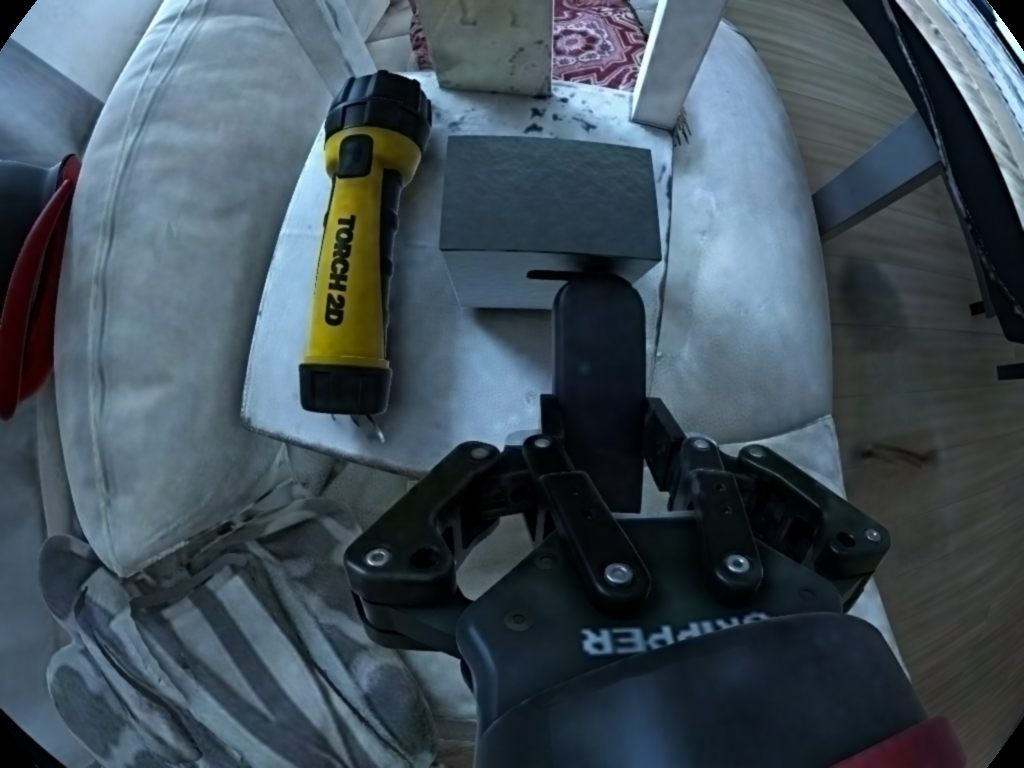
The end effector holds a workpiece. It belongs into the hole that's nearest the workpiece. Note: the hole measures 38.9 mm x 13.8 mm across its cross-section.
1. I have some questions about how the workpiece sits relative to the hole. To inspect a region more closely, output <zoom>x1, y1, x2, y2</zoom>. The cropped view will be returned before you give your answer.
<zoom>460, 220, 820, 580</zoom>
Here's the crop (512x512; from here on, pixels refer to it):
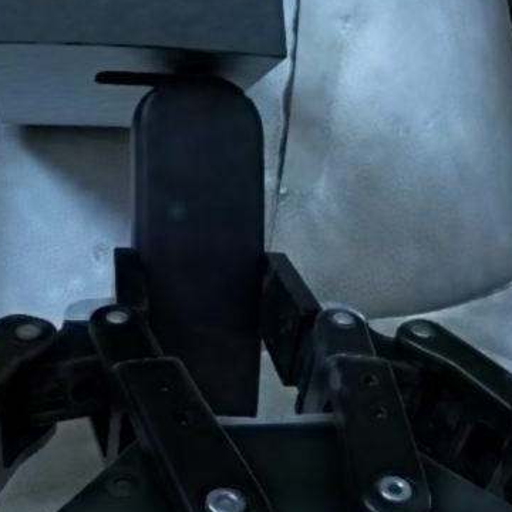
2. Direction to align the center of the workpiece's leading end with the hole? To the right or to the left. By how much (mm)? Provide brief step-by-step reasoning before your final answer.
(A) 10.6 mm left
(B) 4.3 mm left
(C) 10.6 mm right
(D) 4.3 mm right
Leading end at (196, 76), hole at (159, 80)
Gap along the axis ≈ 0.7 mm
Pushed straight in, it lands at (195, 74)
Its miss has a component of 36.2 px to the right
Scale that way ≈ 3.4 px/mm
Offset = 36.2 / 3.4 = 10.6 mm
Answer: A
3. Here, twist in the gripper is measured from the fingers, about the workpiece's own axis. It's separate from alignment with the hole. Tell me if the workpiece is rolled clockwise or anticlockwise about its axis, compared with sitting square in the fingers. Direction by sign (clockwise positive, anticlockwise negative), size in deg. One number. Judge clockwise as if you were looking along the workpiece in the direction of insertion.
6
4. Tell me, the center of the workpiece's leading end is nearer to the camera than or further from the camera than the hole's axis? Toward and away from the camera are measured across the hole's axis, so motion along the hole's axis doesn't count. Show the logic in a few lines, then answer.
Leading end at (196, 76), hole at (159, 80)
Gap along the axis ≈ 0.7 mm
Pushed straight in, it lands at (195, 74)
Its miss has a component of 5.6 px nearer to the camera
Scale that way ≈ 1.0 px/mm
Offset = 5.6 / 1.0 = 5.6 mm
Answer: Nearer
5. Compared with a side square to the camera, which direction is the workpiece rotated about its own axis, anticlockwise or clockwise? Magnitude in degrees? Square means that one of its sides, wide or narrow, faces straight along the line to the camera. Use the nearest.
Clockwise, 17°
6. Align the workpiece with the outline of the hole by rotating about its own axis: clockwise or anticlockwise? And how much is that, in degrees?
Anticlockwise, 3°
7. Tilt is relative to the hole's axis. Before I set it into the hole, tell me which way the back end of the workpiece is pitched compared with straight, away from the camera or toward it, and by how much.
Away from the camera by 3°
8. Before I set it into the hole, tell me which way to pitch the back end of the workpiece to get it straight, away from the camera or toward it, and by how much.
Toward the camera by 3°
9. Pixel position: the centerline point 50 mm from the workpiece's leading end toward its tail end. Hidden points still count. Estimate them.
(197, 250)
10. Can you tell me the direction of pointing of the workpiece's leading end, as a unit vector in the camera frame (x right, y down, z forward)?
[0.00, -1.00, -0.02]
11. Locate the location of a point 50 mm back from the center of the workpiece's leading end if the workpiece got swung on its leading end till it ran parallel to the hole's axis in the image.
(197, 250)
